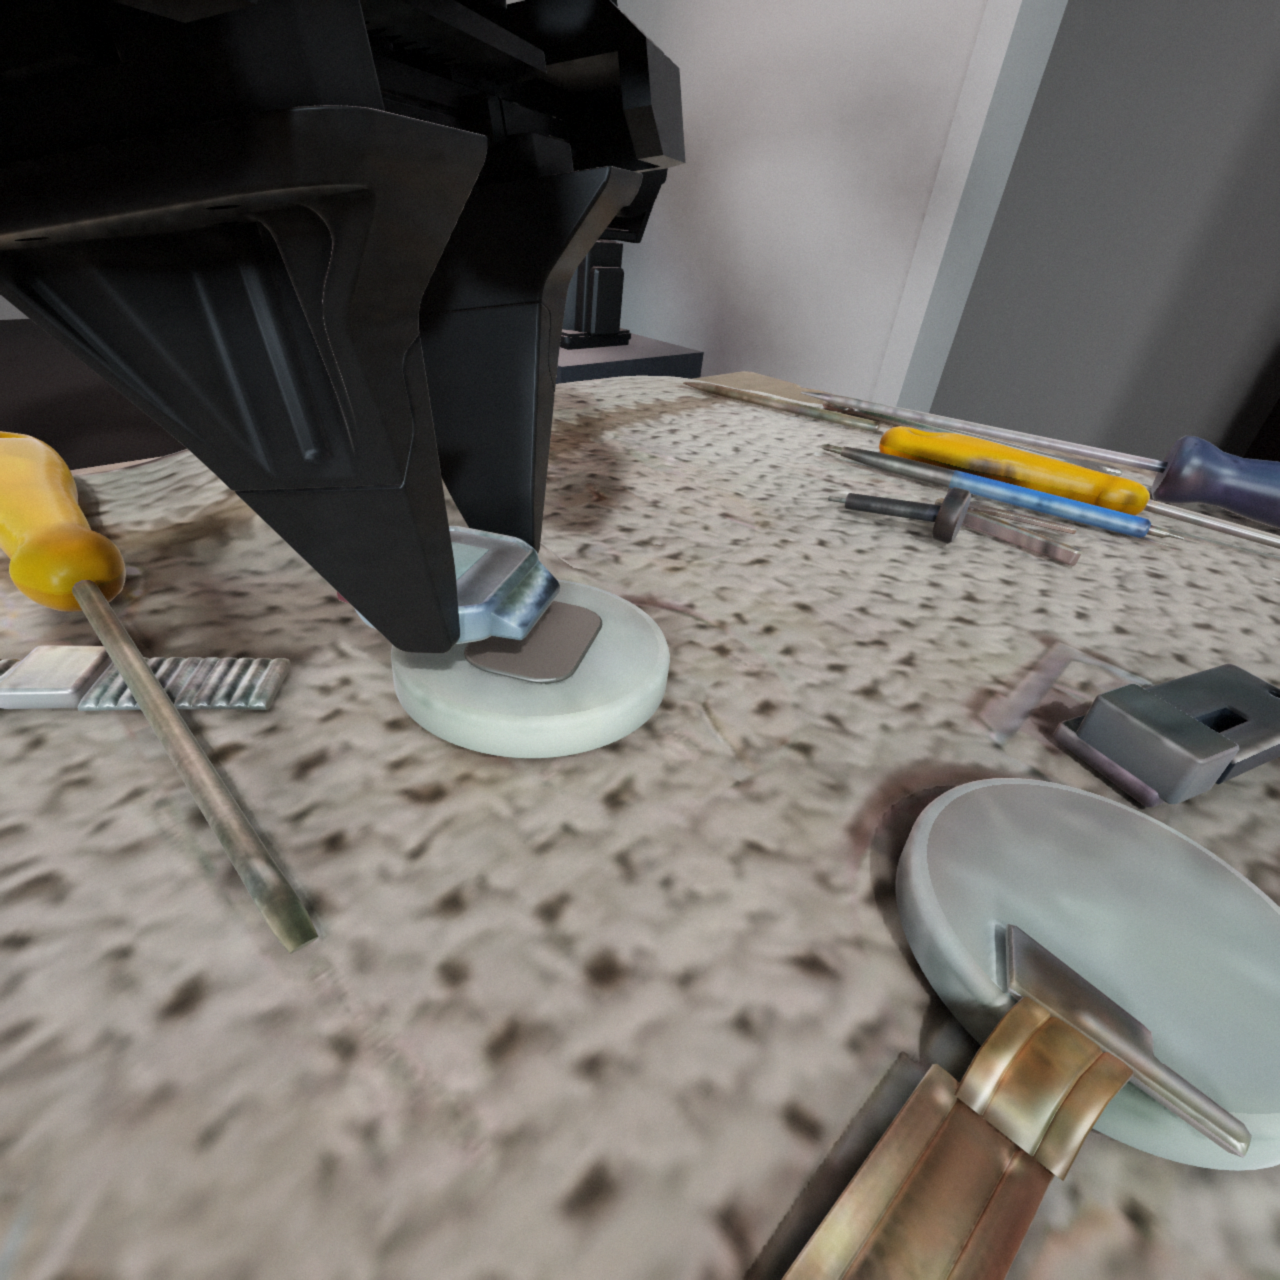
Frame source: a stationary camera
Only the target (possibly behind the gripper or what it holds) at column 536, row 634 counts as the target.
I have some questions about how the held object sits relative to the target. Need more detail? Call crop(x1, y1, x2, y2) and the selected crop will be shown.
crop(230, 390, 690, 850)
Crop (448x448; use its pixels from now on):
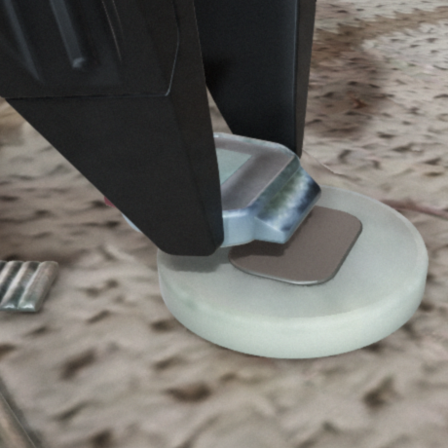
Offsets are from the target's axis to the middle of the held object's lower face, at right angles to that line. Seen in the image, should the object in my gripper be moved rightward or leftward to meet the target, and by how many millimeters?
Rightward, 16.6 mm
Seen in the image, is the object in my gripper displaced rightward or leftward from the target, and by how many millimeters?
Leftward, 16.6 mm
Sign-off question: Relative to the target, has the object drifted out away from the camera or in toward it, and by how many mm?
Out away from the camera, 3.1 mm
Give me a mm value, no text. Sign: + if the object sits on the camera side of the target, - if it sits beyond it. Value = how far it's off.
-3.1
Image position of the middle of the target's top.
[298, 237]
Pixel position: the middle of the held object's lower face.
[216, 201]
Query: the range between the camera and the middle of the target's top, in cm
14.7 cm
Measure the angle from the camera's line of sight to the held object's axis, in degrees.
61
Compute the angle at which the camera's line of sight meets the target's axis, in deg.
58
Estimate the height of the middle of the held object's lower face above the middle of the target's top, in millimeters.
7.0
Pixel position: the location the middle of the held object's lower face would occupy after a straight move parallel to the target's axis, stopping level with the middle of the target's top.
[218, 230]
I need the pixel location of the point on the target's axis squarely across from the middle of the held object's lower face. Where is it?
[299, 209]
